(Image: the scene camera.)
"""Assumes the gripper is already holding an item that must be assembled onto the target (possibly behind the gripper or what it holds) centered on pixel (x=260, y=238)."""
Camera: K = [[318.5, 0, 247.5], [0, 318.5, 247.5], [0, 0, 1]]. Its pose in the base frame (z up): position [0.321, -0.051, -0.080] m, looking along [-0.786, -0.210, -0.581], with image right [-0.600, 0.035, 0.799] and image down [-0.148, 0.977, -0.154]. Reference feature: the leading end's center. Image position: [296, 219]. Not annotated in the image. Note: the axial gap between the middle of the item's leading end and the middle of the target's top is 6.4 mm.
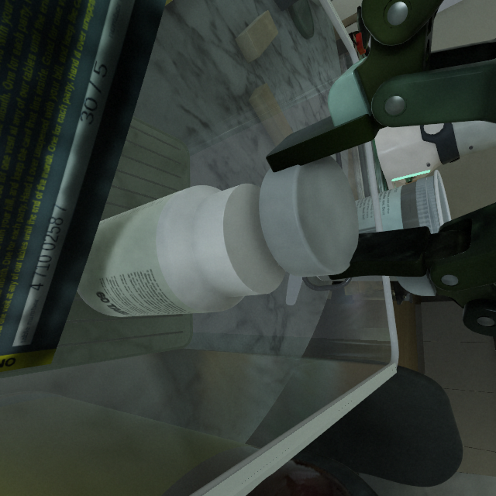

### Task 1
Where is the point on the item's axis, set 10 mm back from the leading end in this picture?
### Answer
[318, 214]
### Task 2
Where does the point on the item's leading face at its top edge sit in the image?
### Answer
[284, 161]
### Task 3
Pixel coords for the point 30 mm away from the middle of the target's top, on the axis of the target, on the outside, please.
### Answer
[339, 221]
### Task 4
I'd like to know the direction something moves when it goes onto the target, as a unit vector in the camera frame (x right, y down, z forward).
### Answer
[-0.80, 0.15, 0.58]
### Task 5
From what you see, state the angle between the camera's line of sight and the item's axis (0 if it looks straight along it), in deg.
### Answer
57.2
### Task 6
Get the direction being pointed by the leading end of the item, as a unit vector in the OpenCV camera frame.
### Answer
[-0.73, 0.13, 0.67]
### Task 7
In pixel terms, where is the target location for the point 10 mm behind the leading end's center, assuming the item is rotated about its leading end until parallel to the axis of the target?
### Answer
[320, 213]
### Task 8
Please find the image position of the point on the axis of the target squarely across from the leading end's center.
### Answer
[275, 234]
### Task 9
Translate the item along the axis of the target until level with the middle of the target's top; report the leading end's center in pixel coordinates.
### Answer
[283, 222]
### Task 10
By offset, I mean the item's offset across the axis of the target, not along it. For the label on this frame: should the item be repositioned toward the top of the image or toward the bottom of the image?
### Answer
Bottom
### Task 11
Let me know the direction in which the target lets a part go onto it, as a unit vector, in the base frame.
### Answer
[0.00, 0.00, -1.00]
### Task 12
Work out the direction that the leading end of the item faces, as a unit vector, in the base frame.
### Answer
[-0.11, -0.04, -0.99]
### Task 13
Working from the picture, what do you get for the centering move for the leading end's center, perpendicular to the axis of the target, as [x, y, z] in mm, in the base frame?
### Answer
[17.4, 9.8, 0.0]
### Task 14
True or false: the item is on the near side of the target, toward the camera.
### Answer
False
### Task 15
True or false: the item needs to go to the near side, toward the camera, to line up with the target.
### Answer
True
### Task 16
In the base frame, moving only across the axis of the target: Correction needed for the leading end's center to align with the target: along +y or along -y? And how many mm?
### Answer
9.8 mm +y
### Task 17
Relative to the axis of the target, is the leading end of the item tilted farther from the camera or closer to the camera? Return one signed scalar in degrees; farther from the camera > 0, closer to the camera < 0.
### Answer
6.9
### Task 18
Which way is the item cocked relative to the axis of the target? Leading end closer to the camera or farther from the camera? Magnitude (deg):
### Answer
6.9° farther
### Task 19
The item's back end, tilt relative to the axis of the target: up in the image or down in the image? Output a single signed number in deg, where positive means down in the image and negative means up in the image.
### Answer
0.5
